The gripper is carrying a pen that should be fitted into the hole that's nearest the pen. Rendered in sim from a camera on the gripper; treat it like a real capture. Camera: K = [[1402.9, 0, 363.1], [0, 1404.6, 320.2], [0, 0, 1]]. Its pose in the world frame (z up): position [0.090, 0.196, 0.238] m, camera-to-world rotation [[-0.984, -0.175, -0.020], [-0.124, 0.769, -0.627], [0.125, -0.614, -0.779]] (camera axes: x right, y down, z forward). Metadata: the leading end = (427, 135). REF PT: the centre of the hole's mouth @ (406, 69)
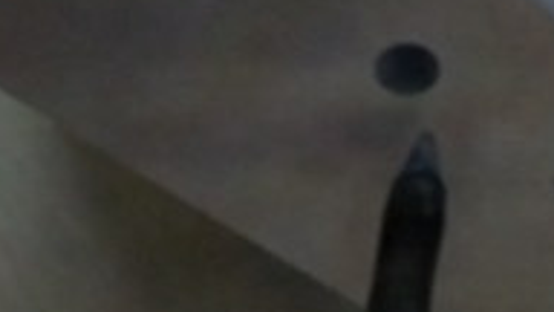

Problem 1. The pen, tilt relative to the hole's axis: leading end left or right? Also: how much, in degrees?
right, 6 degrees

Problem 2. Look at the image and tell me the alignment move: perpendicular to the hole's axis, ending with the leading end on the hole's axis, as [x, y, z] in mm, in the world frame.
[4.9, 0.5, 8.8]

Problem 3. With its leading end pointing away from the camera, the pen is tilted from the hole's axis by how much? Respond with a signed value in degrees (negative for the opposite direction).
1

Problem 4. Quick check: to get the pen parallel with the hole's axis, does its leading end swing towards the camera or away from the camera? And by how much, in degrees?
towards, 1 degree

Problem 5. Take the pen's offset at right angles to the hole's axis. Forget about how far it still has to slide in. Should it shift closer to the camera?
Yes

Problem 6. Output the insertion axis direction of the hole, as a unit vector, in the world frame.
[0.10, -0.99, 0.00]

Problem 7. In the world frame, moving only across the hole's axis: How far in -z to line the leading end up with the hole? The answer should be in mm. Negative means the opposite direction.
-8.8

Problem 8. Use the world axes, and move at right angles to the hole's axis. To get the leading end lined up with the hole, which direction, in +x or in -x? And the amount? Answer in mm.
+x, 4.9 mm
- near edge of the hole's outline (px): (406, 43)
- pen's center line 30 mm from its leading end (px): (407, 267)
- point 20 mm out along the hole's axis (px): (406, 154)
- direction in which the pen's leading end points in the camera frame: [0.13, -0.77, 0.63]
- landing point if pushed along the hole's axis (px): (427, 111)
